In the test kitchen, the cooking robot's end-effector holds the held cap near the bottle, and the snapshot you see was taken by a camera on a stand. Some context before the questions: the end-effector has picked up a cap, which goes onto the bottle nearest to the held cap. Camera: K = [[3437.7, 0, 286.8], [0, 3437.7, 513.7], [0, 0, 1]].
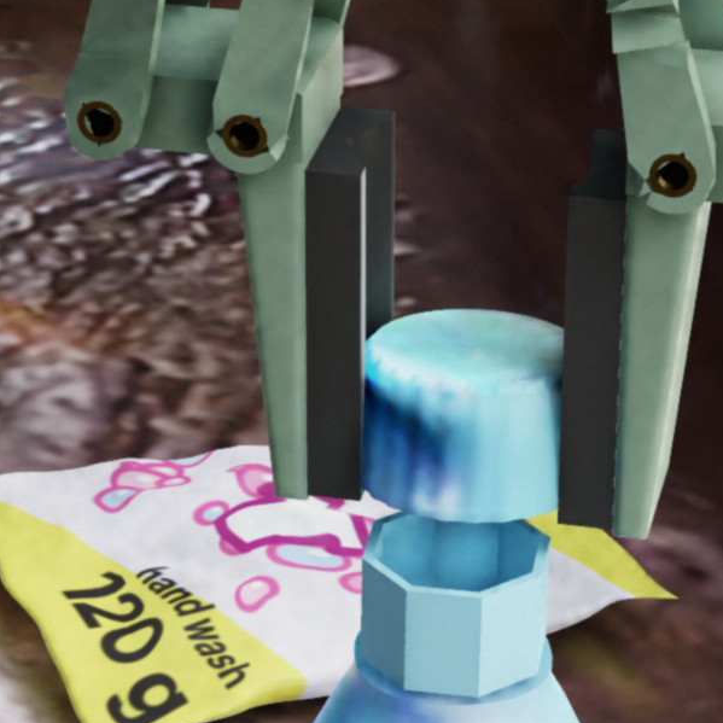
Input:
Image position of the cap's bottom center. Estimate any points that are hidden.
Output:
[469, 478]
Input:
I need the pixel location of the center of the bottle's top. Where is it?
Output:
[456, 547]
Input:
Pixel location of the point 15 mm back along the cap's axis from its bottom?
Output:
[473, 377]
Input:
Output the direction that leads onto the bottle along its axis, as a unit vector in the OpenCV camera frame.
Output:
[0.00, 0.86, 0.51]
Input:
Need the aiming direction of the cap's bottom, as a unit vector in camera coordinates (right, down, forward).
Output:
[-0.02, 0.92, 0.40]
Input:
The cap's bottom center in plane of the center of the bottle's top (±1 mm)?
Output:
no
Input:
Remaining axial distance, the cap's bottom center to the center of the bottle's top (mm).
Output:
6 mm
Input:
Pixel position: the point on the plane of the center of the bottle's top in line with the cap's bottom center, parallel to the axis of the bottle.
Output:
[467, 518]
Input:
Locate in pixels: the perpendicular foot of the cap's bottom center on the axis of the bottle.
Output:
[457, 507]
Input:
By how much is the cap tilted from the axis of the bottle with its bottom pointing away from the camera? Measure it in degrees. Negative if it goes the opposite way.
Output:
-7
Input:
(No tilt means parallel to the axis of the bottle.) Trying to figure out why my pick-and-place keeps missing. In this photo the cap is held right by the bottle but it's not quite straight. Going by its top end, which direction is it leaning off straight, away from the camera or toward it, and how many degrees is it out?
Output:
Away from the camera, 7°
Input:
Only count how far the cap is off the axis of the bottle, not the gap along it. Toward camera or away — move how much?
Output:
8 mm toward the camera.
